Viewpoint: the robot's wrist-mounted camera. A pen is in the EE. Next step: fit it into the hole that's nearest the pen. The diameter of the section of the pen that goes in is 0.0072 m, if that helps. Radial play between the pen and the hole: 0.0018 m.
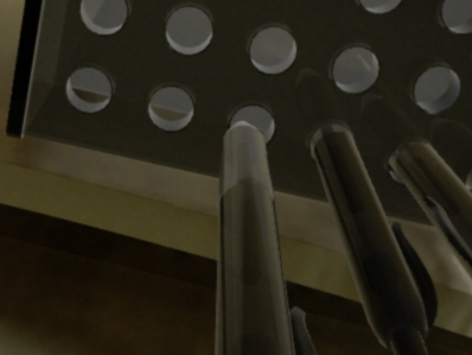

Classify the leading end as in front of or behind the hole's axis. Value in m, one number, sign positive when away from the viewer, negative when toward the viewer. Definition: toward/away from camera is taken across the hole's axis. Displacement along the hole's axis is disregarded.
-0.0012
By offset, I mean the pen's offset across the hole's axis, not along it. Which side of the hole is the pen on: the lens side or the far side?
the lens side
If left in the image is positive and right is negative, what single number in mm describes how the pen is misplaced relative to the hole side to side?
+2.4 mm
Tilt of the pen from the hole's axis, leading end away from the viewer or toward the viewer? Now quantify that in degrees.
1° away
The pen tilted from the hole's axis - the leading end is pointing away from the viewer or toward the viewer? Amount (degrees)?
1° away
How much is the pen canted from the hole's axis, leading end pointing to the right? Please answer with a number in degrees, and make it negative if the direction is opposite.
1
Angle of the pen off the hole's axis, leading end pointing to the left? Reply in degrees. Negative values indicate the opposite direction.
-1
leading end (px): (242,127)
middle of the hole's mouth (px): (252,127)
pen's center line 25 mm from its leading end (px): (243,159)
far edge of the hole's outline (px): (255,149)
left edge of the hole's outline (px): (230,131)
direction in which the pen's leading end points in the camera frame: [0.05, -0.43, 0.90]
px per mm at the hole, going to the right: 4.1
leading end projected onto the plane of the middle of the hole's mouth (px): (241,125)
